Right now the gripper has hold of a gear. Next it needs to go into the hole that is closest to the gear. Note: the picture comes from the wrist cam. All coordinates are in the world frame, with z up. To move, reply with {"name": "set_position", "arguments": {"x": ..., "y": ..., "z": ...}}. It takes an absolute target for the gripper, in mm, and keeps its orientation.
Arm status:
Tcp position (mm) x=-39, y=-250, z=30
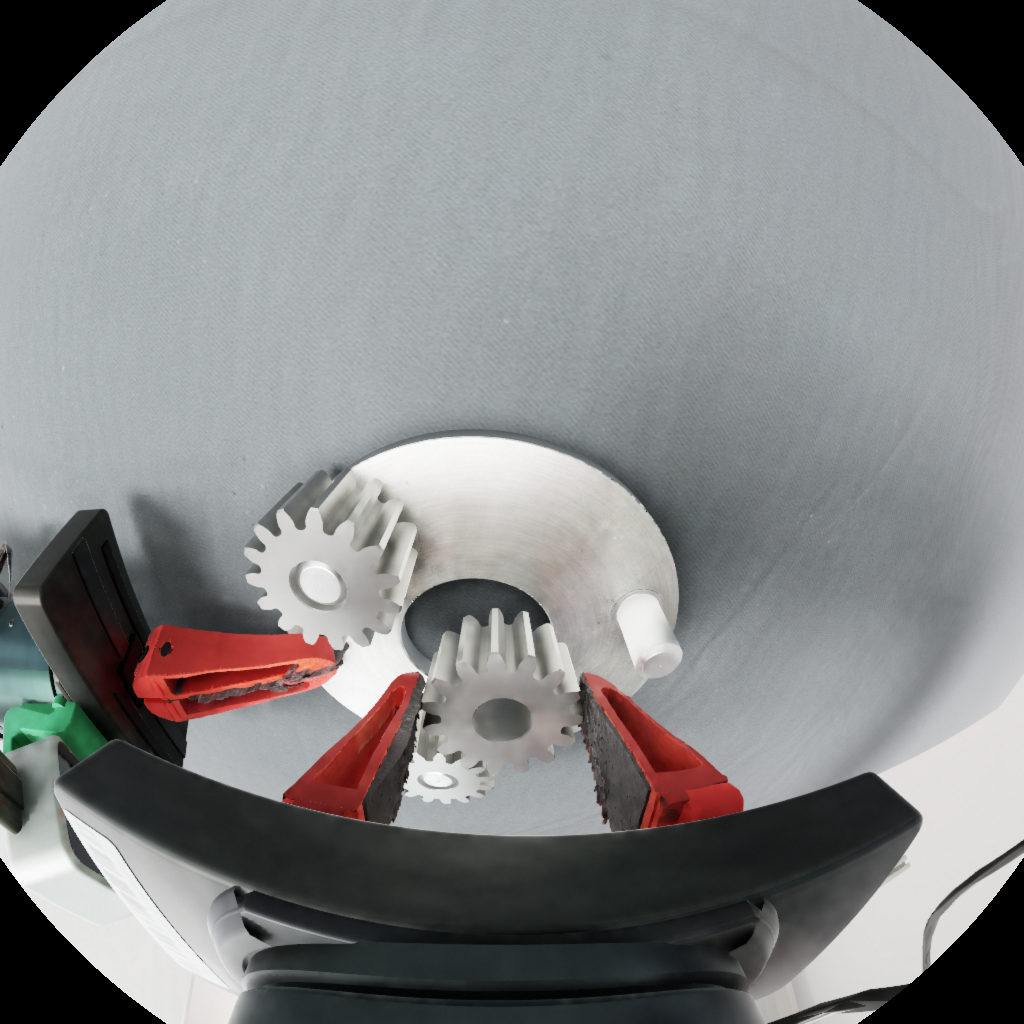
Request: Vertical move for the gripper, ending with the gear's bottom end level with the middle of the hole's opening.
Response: {"name": "set_position", "arguments": {"x": -39, "y": -250, "z": 17}}
